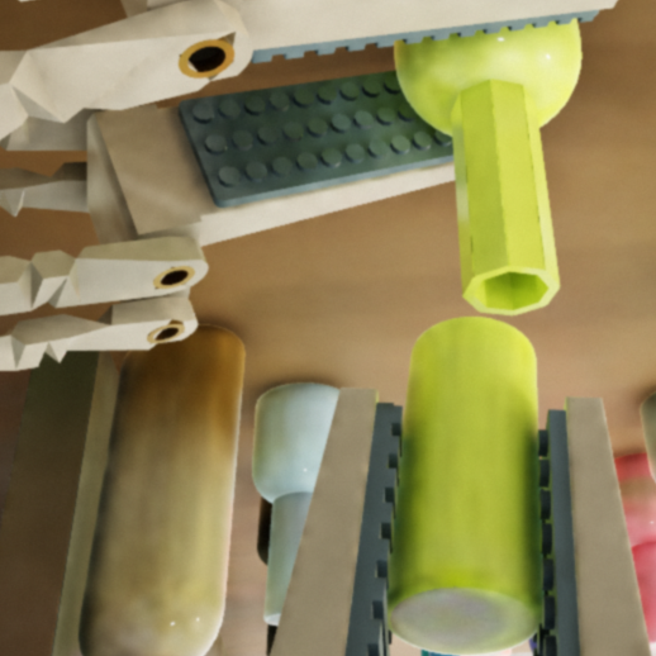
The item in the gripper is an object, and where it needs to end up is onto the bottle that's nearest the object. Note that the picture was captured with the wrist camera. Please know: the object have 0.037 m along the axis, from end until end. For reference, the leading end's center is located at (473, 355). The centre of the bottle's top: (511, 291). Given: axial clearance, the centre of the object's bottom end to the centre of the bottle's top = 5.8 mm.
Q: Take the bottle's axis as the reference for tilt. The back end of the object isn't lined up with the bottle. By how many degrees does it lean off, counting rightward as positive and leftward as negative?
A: -5°
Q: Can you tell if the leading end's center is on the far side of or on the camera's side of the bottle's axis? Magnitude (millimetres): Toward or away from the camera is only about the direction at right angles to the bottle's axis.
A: far side, 6.1 mm
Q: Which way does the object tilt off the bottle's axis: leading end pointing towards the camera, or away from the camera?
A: away
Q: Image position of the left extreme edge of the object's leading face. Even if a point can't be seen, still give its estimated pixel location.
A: (411, 357)
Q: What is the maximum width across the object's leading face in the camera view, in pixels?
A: 124 px
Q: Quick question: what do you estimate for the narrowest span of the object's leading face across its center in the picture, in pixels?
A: 81 px
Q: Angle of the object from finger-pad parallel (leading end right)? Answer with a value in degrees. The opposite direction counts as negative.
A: 0
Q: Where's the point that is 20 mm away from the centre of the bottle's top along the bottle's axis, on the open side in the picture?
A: (526, 433)
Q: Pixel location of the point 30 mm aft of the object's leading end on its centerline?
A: (465, 563)
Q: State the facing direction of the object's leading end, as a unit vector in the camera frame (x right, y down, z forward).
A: [0.01, -0.67, 0.74]
